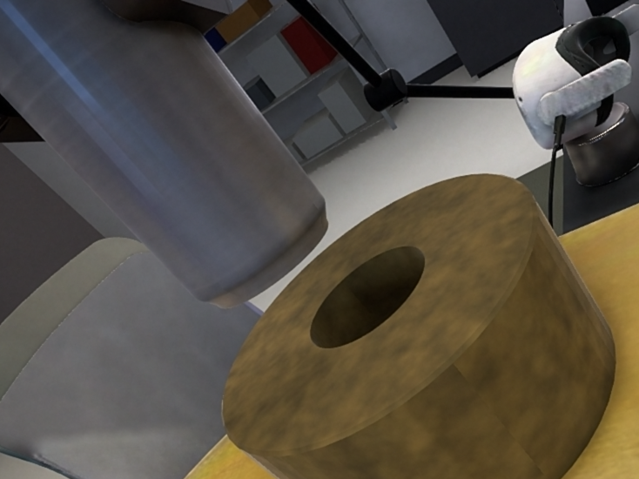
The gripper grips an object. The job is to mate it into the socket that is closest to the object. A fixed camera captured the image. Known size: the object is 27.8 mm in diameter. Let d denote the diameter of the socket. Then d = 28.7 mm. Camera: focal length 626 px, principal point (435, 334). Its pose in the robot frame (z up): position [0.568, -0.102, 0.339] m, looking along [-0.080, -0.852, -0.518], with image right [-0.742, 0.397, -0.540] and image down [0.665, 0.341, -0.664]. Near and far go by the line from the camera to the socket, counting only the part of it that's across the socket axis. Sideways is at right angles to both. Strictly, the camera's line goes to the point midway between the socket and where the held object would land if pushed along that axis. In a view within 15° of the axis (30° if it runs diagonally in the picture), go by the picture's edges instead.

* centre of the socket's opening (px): (365, 294)
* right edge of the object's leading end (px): (329, 219)
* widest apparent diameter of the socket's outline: 141 px
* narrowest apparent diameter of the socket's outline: 59 px
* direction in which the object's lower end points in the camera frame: [0.53, 0.72, 0.45]
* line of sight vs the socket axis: 66°
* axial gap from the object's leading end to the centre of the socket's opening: 20 mm
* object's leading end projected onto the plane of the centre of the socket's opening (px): (343, 337)

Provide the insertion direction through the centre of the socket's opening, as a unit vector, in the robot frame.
[0.00, 0.00, -1.00]

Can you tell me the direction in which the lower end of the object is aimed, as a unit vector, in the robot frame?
[0.05, 0.07, -1.00]

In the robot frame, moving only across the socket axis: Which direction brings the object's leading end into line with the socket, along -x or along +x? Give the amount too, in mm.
-x, 9 mm

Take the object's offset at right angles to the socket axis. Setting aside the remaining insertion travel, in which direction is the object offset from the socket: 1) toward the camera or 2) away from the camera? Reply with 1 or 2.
1

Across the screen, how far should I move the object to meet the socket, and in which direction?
9 mm to the right

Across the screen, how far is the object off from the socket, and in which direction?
9 mm to the left

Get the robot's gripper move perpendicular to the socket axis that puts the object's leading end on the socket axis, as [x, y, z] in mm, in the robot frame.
[-8.9, -8.0, 0.0]

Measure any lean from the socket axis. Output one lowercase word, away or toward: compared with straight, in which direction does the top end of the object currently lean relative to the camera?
away

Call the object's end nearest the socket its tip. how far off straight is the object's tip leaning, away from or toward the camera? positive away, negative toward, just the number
-4°
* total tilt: 5°
